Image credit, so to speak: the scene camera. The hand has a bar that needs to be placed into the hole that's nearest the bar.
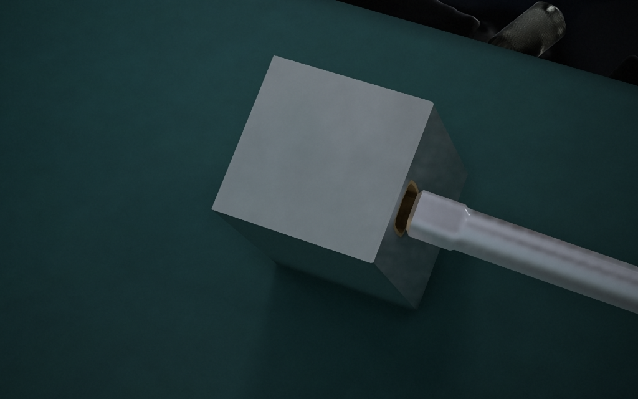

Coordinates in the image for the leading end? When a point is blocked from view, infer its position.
(411, 211)
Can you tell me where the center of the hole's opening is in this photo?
(406, 208)
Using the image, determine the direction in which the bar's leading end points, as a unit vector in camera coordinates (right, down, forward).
[-0.94, -0.33, 0.13]
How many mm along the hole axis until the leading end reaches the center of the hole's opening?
1 mm
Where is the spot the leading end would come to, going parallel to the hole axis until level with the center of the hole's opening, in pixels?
(406, 210)
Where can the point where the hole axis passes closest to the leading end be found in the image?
(411, 210)
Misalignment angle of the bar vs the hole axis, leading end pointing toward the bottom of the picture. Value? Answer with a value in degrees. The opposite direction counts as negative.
-1
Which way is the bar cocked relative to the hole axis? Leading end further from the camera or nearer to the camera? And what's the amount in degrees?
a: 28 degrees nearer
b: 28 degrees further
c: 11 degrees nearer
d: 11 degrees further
c
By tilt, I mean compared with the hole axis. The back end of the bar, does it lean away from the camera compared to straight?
Yes
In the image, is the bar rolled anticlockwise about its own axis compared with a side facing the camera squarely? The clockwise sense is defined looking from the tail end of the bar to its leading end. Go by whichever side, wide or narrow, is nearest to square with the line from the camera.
No
